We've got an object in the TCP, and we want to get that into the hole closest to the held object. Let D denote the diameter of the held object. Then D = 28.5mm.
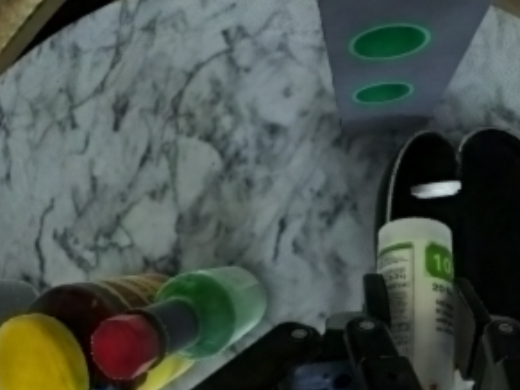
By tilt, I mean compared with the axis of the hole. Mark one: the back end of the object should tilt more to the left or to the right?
right
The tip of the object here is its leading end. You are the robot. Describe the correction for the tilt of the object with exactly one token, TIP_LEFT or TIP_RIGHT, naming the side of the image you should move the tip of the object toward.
TIP_LEFT
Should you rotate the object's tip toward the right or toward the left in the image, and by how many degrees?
Toward the left, 6°
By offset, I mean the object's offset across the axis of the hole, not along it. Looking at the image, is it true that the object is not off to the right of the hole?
Yes
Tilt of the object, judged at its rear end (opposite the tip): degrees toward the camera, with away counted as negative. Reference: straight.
26°
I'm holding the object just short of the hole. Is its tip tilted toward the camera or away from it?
Away from the camera.
